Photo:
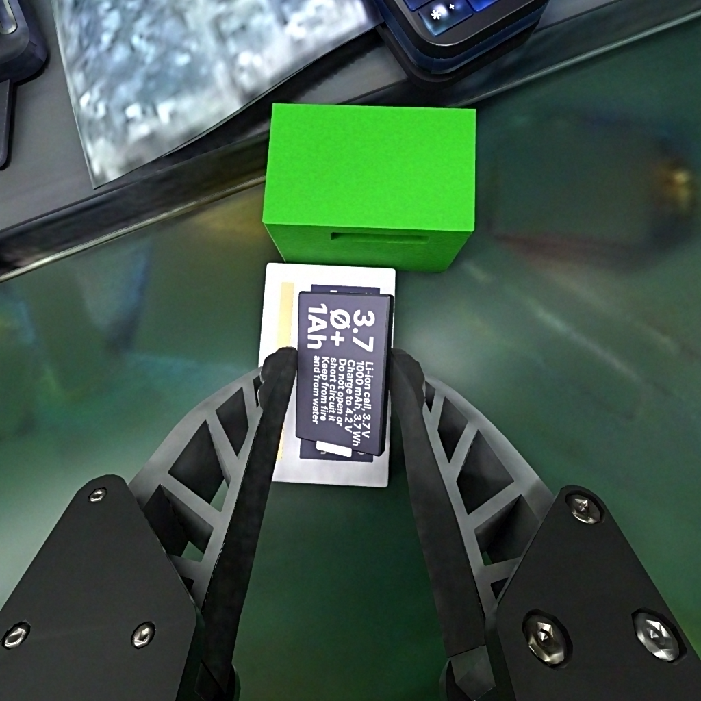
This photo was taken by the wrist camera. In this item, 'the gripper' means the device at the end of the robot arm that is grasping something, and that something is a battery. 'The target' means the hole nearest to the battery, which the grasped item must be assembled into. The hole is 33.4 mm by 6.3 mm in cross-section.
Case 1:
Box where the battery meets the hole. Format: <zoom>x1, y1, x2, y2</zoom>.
<zoom>130, 160, 530, 560</zoom>
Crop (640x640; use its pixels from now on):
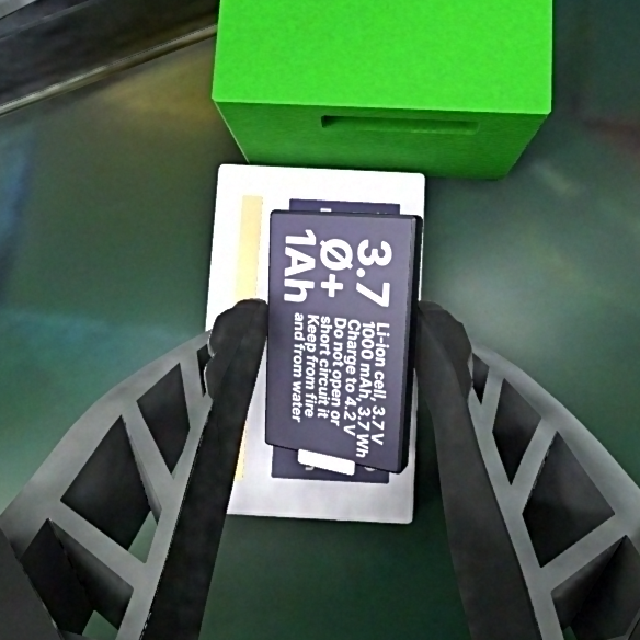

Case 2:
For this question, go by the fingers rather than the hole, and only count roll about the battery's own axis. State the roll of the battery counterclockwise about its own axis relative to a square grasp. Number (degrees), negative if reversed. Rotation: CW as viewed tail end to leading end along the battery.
24.5

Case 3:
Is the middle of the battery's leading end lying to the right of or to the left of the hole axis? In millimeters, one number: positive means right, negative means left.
-10.7

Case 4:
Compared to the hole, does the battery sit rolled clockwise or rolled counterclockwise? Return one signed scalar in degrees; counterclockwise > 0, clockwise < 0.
21.3

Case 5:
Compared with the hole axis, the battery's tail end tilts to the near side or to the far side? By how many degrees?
Far side, 15.5°

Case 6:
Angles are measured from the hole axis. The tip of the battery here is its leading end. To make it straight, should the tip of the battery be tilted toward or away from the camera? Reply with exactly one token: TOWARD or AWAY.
AWAY

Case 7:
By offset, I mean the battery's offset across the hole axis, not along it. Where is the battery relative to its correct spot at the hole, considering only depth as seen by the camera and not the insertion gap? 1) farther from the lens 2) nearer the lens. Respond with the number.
2

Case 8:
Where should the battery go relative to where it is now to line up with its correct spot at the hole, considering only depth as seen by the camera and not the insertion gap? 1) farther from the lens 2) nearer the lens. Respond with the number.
1
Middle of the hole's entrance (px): (399, 125)
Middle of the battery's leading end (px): (343, 211)
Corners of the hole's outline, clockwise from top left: (320, 115), (482, 121), (476, 134), (322, 128)
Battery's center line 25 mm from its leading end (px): (338, 333)
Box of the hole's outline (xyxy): [320, 115, 482, 134]
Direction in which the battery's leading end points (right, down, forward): [0.04, -0.99, -0.15]

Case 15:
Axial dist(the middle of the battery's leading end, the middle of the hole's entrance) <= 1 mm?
No
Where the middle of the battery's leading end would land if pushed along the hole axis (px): (349, 115)
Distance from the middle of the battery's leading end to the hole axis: 11.3 mm
